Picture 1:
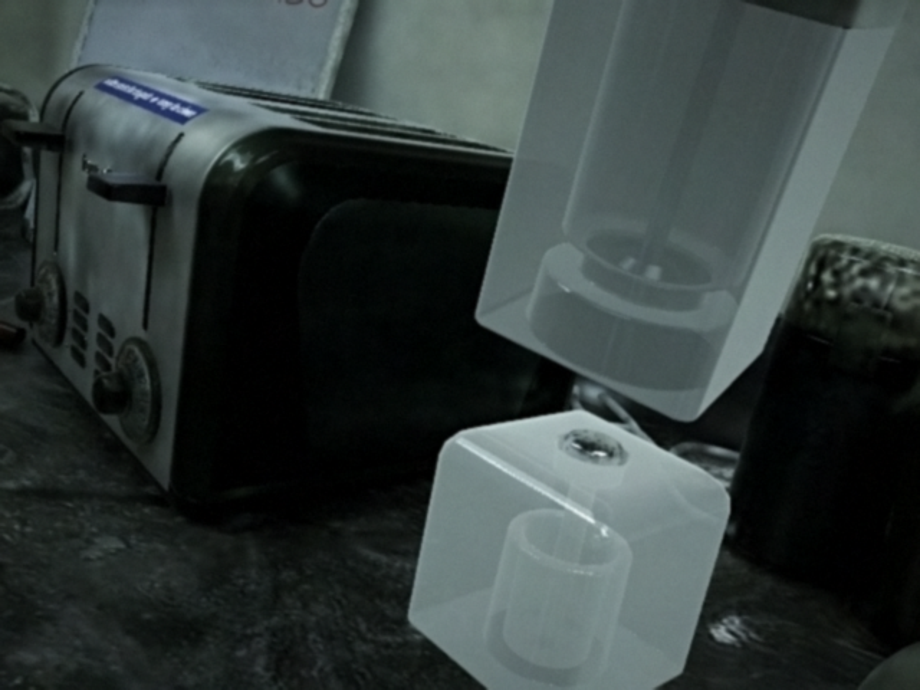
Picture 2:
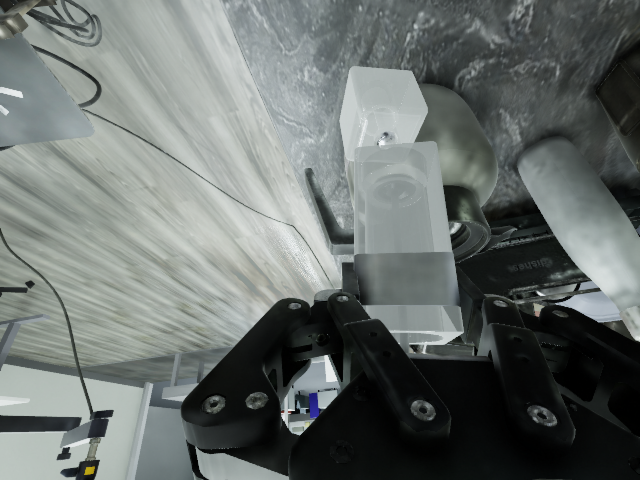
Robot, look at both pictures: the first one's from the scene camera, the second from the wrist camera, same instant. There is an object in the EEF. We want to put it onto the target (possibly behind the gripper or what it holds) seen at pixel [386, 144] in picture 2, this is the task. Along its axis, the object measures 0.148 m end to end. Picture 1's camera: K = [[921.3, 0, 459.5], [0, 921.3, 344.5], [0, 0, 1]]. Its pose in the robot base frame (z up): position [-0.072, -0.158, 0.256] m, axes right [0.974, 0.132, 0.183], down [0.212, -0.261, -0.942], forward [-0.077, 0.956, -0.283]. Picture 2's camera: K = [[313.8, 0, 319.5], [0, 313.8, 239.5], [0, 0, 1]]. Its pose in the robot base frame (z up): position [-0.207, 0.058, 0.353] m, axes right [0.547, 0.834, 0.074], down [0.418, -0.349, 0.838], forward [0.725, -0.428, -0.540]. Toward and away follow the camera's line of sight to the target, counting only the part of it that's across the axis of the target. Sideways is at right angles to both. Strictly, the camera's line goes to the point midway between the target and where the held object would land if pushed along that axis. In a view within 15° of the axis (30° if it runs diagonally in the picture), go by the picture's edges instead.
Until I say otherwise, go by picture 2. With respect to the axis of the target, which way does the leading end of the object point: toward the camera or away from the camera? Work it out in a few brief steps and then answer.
If it were straight, the object would be seen about 47° from end-on
It's seen about 53° from end-on
Its tail end leans 53 - 47 = 6° away from the camera, so its leading end points toward the camera
Answer: toward
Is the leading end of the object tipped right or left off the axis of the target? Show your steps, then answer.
Leading end at (392, 168)
50 mm back along its center line: (397, 239)
If it were straight, that would be at (410, 233)
The difference has a component of 14.7 px left
At about 1.83 px/mm, that's 14.7 / 1.83 = 8.0 mm
Its tail end leans asin(8.0 / 50) = 9° that way, so its leading end points right
Answer: right
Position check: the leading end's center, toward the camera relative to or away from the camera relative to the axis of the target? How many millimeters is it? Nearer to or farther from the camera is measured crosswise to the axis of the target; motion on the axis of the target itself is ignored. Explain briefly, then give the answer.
Picture 2: leading end at (392, 168), target at (386, 144)
Picture 1: leading end at (622, 337), target at (595, 436)
Let g be the gap along the axis, d the offset away from picture 2's camera, and s the offset to the right in picture 2
s ≈ -0.4 mm
In picture 2 it looks 15.7 mm out along the axis: 0.68 g + 0.73 d = 15.7
In picture 1 it looks 20.9 mm out along the axis: 0.94 g - 0.04 d + 0.34 s = 20.9
Solving: g = 22.4 mm, d = 0.6 mm
Answer: 0.6 mm away
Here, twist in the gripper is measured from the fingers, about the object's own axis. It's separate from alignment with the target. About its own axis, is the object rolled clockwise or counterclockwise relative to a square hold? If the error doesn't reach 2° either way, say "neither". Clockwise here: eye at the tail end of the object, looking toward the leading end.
counterclockwise
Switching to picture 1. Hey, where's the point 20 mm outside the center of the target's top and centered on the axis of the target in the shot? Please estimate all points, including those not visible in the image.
(617, 347)
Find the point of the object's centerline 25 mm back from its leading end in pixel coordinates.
(660, 224)
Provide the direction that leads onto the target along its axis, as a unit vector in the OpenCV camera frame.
[-0.18, 0.94, 0.28]
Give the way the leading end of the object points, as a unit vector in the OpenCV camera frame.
[-0.21, 0.87, 0.45]
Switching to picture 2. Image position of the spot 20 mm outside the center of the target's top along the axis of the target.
(392, 165)
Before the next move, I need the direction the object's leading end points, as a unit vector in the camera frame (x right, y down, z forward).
[0.04, -0.91, 0.42]
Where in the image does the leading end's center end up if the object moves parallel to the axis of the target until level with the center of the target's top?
(386, 145)
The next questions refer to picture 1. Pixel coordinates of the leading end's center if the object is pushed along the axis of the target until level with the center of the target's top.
(598, 437)
